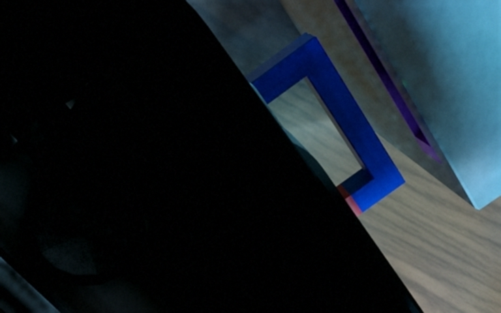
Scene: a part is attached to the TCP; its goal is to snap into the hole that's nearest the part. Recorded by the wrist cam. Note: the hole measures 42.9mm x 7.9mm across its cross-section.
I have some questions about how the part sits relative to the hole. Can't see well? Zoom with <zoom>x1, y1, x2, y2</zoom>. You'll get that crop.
<zoom>241, 0, 501, 260</zoom>
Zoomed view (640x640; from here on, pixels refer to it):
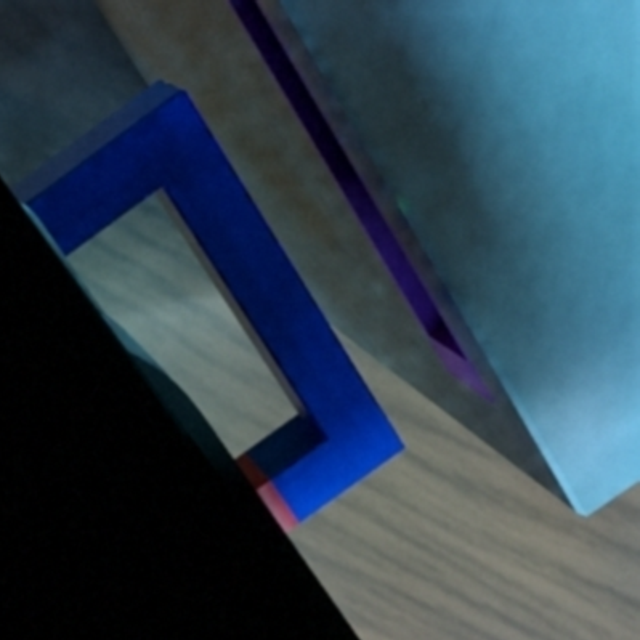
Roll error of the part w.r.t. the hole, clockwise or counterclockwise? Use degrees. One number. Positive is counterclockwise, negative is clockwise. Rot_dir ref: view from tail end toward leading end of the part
-2
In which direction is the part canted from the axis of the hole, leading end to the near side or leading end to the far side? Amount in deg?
1° to the far side
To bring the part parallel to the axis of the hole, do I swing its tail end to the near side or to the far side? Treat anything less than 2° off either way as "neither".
neither
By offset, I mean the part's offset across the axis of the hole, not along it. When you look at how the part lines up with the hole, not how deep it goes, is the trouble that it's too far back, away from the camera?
Yes
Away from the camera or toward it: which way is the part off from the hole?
away
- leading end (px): (288, 270)
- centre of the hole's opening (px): (340, 167)
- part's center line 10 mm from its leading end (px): (199, 334)
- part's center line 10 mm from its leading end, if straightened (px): (199, 334)
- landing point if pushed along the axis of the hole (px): (365, 215)
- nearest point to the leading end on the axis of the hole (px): (261, 224)
